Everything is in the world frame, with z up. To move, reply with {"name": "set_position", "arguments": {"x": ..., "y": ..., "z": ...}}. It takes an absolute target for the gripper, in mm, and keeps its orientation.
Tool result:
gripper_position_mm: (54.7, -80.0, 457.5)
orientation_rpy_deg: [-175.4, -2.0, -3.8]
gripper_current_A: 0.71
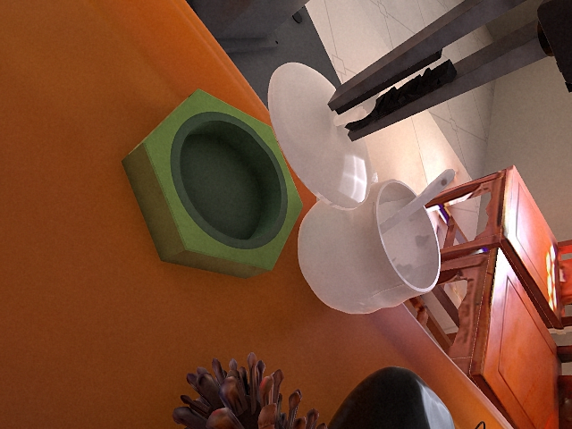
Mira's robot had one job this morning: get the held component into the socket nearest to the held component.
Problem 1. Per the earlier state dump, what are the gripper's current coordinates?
(54.7, -80.0, 457.5)
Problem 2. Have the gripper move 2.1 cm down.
{"name": "set_position", "arguments": {"x": 54.7, "y": -80.0, "z": 436.5}}
